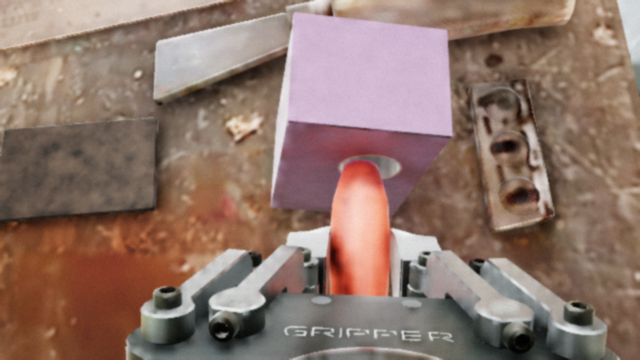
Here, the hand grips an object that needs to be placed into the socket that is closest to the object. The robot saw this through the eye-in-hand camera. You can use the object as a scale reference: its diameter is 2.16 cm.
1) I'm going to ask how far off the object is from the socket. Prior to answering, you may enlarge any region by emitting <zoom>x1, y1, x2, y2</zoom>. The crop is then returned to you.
<zoom>260, 90, 530, 360</zoom>
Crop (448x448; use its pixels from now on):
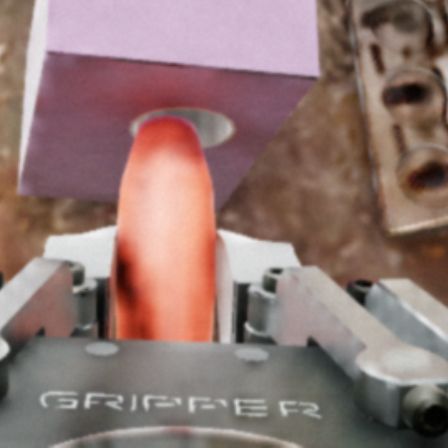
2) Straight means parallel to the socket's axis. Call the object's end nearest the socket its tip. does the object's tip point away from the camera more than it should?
yes
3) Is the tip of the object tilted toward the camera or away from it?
away
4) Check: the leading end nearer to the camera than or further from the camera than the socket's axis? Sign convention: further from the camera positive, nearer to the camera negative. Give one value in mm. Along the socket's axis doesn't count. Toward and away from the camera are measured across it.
-12.7
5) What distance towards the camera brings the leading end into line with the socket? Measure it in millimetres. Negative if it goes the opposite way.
-12.7
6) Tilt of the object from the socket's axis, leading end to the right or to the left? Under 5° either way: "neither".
neither
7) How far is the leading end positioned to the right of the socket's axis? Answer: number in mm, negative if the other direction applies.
-3.6
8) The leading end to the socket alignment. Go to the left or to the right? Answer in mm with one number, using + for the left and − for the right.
-3.6
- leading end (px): (167, 131)
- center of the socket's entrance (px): (182, 129)
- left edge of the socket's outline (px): (132, 129)
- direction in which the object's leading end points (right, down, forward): [0.05, -0.85, 0.52]
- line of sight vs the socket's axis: 66°
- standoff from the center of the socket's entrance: 6.0 mm
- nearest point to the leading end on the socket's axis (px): (182, 151)
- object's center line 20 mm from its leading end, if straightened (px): (166, 211)
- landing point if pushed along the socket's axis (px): (167, 108)
